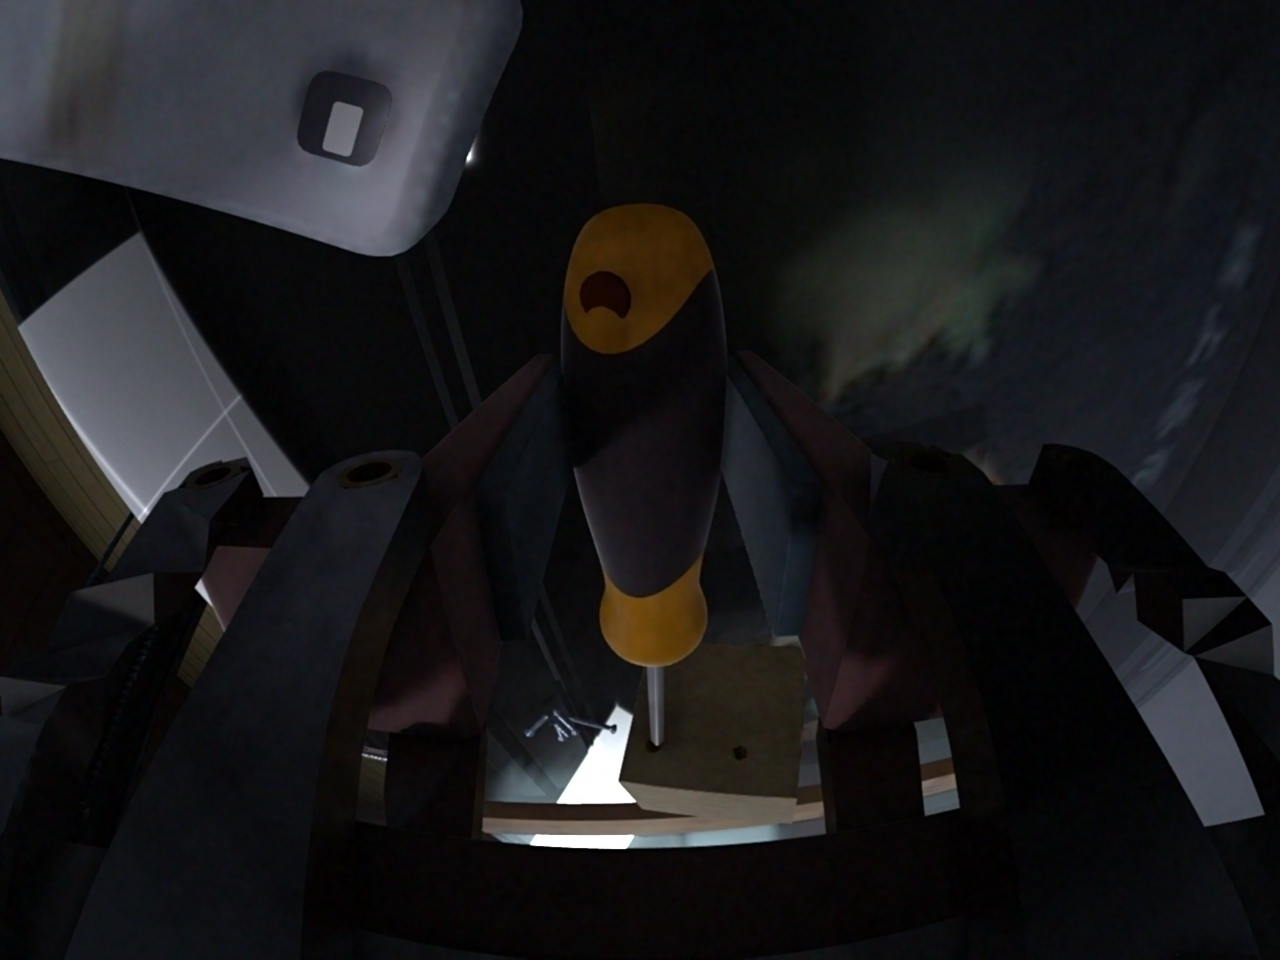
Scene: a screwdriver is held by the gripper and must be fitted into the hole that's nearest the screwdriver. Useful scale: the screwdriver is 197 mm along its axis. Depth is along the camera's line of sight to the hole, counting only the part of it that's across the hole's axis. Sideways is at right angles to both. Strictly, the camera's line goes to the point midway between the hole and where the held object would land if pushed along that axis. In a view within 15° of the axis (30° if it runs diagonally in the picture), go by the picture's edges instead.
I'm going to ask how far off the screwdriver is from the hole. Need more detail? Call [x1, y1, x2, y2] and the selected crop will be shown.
[590, 680, 690, 780]
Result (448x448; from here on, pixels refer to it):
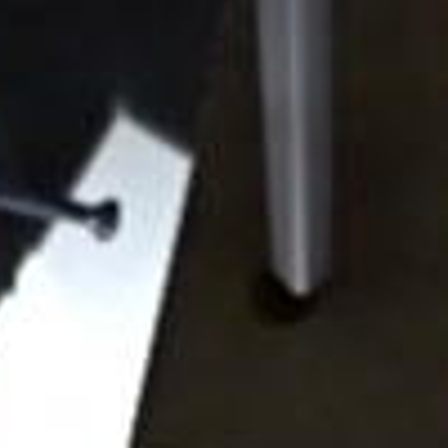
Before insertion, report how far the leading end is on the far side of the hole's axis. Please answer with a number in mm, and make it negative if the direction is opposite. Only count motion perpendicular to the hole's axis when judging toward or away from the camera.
-0.9
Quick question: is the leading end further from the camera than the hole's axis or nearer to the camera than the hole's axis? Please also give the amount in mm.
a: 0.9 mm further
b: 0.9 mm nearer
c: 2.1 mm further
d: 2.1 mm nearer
b
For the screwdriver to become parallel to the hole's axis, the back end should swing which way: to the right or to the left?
Left
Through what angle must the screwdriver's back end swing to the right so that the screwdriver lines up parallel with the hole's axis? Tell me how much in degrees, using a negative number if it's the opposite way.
-9
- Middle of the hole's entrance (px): x=284, y=292
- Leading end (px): x=303, y=285
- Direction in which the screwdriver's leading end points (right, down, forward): [0.03, 0.75, 0.66]
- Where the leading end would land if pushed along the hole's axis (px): x=306, y=291
